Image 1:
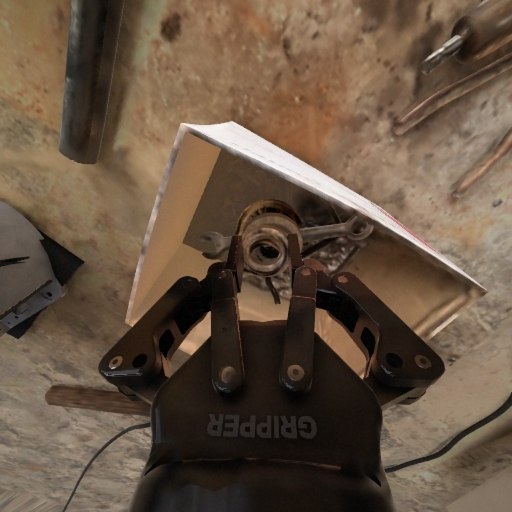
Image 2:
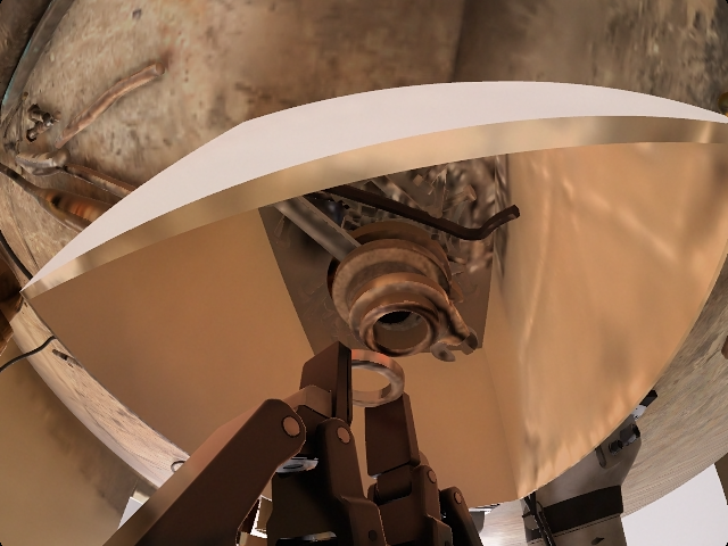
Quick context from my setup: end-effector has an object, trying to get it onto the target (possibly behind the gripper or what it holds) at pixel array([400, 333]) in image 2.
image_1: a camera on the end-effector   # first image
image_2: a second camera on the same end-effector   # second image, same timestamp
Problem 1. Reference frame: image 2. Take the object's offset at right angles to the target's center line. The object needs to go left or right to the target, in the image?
Right

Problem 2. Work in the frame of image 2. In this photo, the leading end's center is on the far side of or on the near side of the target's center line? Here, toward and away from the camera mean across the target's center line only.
Far side

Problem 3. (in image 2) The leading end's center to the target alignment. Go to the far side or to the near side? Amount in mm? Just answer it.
Near side, 11.7 mm

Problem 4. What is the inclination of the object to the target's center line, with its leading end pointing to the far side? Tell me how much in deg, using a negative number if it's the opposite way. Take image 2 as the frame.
-1
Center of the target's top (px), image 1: (265, 258)
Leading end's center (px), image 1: (265, 247)
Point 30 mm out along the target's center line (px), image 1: (265, 279)
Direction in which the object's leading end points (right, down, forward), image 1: [0.05, -0.48, 0.88]
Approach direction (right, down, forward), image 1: [0.04, -0.50, 0.87]
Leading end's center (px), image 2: (362, 376)
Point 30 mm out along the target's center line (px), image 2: (399, 389)
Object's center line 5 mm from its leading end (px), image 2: (361, 385)
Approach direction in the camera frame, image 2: [0.09, -0.57, 0.82]
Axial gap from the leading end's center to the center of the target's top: 16.1 mm
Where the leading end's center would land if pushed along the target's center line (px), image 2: (366, 348)
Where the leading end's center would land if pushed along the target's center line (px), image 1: (265, 238)

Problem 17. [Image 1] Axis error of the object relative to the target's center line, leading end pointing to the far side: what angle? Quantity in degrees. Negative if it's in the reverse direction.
1

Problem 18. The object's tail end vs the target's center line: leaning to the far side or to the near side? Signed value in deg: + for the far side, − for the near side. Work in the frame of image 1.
-1
